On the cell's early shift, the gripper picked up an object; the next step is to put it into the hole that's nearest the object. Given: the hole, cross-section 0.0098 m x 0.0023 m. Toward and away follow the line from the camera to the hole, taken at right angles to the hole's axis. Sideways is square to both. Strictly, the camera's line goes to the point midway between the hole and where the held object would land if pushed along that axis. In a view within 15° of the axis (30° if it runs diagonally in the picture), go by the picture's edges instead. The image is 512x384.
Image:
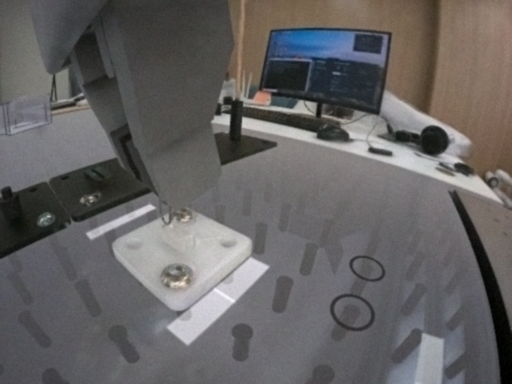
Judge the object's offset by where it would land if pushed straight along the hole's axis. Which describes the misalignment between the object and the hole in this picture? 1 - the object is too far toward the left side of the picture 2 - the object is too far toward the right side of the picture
1

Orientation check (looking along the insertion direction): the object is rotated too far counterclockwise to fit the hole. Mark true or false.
False

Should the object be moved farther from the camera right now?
Yes

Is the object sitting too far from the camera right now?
No
